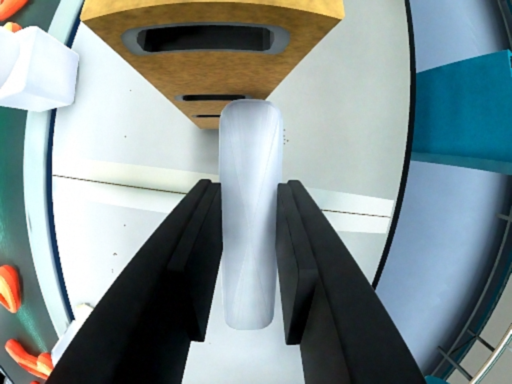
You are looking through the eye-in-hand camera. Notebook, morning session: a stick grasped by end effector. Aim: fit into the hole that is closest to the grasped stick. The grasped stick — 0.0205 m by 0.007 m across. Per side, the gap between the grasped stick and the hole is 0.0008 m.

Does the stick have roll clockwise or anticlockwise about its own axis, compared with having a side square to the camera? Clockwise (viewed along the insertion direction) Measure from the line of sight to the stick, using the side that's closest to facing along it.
Clockwise

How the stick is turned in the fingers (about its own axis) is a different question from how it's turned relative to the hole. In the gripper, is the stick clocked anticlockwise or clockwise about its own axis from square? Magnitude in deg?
5° clockwise

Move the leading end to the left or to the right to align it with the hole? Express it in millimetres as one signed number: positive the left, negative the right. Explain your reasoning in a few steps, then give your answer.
Leading end at [252, 99], hole at [213, 97]
Gap along the axis ≈ 1.3 mm
Pushed straight in, it lands at [252, 95]
Its miss has a component of 38.5 px to the right
Scale that way ≈ 3.02 px/mm
Offset = 38.5 / 3.02 = 12.7 mm
Answer: +12.7

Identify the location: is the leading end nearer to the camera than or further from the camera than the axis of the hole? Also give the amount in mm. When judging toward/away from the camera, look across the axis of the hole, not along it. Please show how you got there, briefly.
Leading end at [252, 99], hole at [213, 97]
Gap along the axis ≈ 1.3 mm
Pushed straight in, it lands at [252, 95]
Its miss has a component of 2.4 px nearer to the camera
Scale that way ≈ 0.69 px/mm
Offset = 2.4 / 0.69 = 3.5 mm
Answer: 3.5 mm nearer

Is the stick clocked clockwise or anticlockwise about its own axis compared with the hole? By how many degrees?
4° anticlockwise

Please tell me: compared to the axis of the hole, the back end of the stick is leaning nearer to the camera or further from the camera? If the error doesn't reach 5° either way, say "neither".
neither

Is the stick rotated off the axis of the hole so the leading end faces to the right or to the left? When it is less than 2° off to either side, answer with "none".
none
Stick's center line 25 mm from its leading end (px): [250, 175]
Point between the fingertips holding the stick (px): [249, 214]
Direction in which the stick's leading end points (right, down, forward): [0.02, -0.99, -0.16]
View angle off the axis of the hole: 77°
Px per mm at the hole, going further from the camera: 0.7
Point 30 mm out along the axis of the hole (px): [212, 185]
